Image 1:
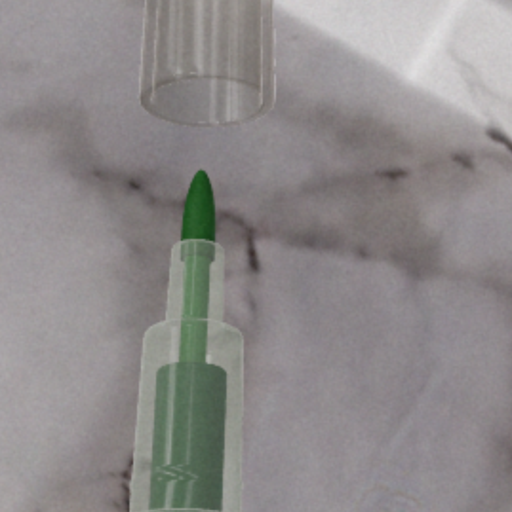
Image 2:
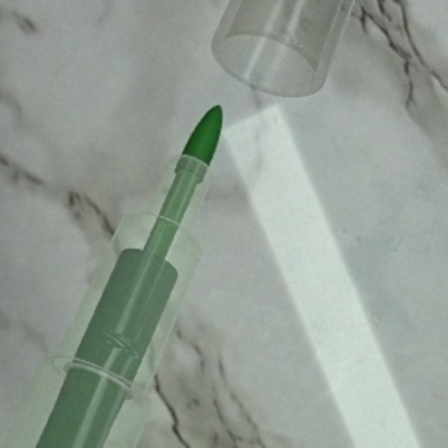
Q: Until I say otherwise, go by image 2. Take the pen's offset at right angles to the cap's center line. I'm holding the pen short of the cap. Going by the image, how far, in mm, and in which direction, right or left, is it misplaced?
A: 2.4 mm, left

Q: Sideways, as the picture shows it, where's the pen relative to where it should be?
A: Too far left

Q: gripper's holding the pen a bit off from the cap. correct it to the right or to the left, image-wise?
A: to the right

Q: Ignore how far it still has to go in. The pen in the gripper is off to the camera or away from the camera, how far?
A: Away from the camera, 2.0 mm.
